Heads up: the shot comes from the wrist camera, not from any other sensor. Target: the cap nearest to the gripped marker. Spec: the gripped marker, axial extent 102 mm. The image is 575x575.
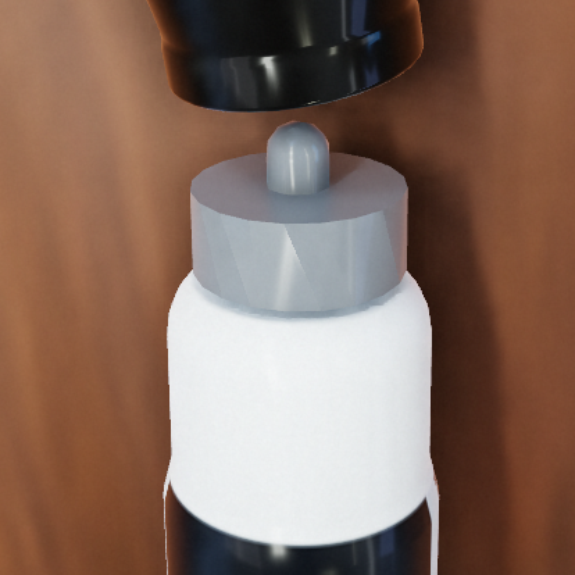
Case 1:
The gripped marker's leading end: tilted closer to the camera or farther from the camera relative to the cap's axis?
Farther
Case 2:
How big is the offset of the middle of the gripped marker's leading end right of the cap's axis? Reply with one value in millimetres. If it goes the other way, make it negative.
-0.4
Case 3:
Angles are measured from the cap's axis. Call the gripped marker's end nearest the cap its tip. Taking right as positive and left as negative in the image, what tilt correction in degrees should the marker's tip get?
-8°
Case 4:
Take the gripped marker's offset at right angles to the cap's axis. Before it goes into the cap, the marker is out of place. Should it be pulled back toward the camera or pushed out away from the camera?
Pushed out
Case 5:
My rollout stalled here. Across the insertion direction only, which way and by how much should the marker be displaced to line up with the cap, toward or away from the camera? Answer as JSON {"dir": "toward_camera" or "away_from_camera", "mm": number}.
{"dir": "away_from_camera", "mm": 1.5}
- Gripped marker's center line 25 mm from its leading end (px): [301, 493]
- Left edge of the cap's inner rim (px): [180, 83]
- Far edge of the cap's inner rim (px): [289, 29]
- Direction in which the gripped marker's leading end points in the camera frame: [-0.02, -0.97, -0.26]
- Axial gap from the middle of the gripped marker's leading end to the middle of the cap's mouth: 3.1 mm
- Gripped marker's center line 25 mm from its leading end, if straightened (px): [355, 470]
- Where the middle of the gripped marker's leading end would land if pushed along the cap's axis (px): [289, 73]
